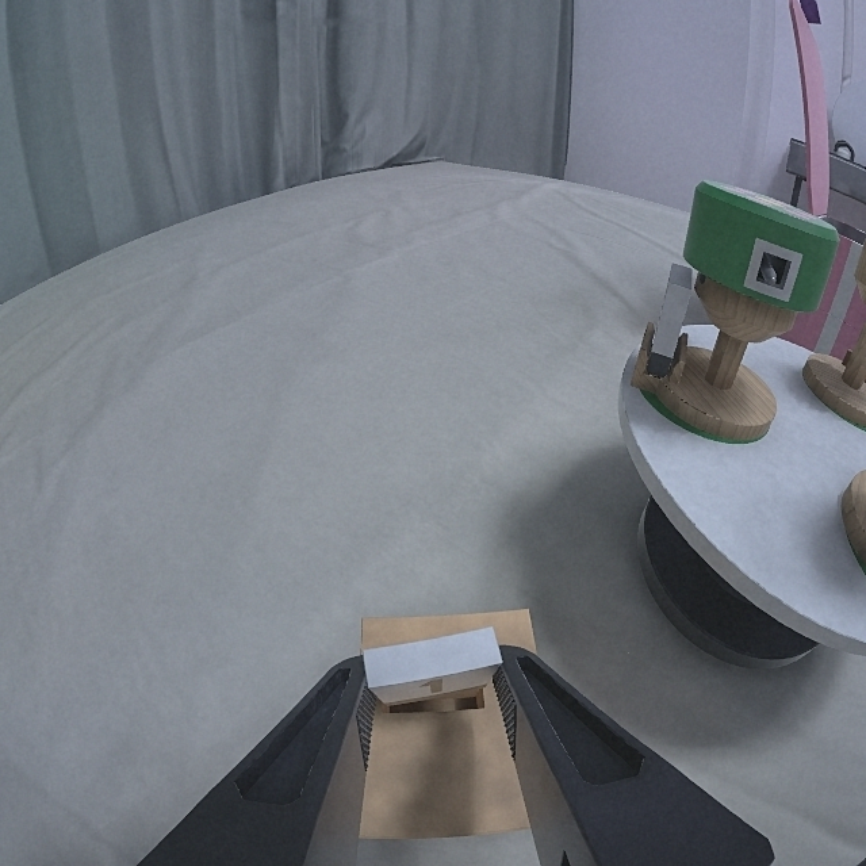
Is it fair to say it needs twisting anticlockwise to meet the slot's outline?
No

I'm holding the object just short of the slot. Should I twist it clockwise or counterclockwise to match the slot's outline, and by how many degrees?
Clockwise, 8.3 degrees.

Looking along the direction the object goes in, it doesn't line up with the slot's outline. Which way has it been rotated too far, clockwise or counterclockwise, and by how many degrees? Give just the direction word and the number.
counterclockwise 8.3

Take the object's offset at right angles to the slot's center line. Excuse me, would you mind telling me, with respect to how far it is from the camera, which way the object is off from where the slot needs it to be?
Too far from the camera

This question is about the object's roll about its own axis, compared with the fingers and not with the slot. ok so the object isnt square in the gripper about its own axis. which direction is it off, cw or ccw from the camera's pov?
ccw

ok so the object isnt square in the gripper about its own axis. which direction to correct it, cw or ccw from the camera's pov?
cw

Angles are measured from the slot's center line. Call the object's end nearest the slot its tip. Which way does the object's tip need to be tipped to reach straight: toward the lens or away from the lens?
Toward the lens, by 9.1°.

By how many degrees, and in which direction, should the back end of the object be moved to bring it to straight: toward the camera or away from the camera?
9.1°, away from the camera

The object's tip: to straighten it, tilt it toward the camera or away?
Toward, by 9.1°.
